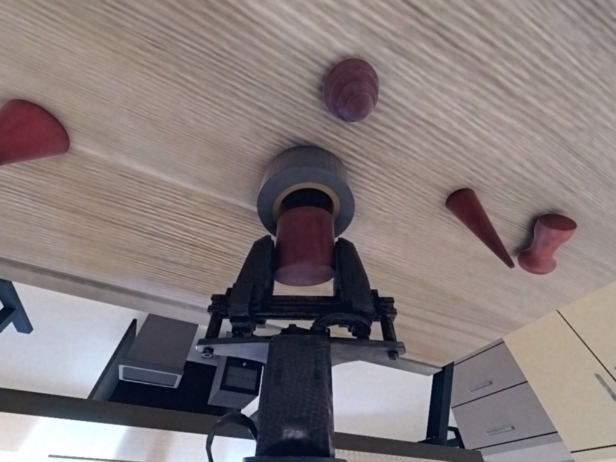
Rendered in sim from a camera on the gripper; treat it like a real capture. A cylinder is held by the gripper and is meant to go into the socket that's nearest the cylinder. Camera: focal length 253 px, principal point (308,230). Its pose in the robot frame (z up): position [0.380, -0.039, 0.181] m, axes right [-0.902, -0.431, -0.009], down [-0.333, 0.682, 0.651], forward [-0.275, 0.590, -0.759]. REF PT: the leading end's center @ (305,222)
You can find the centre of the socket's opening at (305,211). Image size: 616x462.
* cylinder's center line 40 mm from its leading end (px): (303,276)
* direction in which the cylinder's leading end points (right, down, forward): [0.02, -0.85, 0.53]
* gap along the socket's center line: 8.2 mm
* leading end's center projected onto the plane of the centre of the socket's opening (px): (305,215)
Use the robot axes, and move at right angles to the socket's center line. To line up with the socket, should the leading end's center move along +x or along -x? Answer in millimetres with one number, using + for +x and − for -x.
1.3
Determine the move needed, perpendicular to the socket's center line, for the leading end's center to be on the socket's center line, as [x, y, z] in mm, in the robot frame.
[1.3, -3.4, 0.0]
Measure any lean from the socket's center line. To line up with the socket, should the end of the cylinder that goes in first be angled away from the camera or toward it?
away
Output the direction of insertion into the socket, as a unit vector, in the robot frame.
[0.00, 0.00, -1.00]
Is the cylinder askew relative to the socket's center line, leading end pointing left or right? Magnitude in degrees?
0°
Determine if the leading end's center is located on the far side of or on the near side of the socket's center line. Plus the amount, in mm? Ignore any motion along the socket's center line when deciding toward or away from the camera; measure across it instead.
far side, 3.6 mm
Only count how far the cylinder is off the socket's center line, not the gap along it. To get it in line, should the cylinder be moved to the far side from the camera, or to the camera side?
To the camera side, 3.6 mm.
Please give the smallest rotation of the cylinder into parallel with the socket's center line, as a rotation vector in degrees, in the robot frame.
[16, 7, 0]
